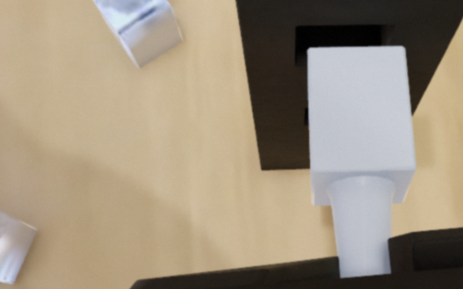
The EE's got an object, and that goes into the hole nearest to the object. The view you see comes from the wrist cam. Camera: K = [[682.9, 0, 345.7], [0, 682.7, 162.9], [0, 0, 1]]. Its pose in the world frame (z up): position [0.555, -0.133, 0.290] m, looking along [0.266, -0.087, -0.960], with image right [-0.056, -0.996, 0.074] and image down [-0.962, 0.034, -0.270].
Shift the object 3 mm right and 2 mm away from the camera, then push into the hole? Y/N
No. That move goes the wrong way. Tilt the object's back end 7 degrees away from the camera, pivoting on its leading end. Shift the object 3 mm left and 2 mm away from the camera. Then slide it straight in.

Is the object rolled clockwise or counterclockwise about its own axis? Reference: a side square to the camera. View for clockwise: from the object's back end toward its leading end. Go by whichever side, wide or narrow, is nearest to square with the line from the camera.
Clockwise

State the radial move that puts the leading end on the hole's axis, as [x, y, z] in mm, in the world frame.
[0.0, 2.5, -2.0]

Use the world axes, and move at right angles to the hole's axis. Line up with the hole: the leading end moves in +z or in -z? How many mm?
-z, 2 mm

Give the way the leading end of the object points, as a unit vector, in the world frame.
[0.99, -0.02, -0.13]
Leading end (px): [353, 70]
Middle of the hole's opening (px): [342, 46]
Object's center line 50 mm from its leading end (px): [365, 257]
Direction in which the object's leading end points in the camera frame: [-0.05, -0.92, 0.39]
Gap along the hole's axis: 8 mm
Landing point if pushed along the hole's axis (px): [352, 43]
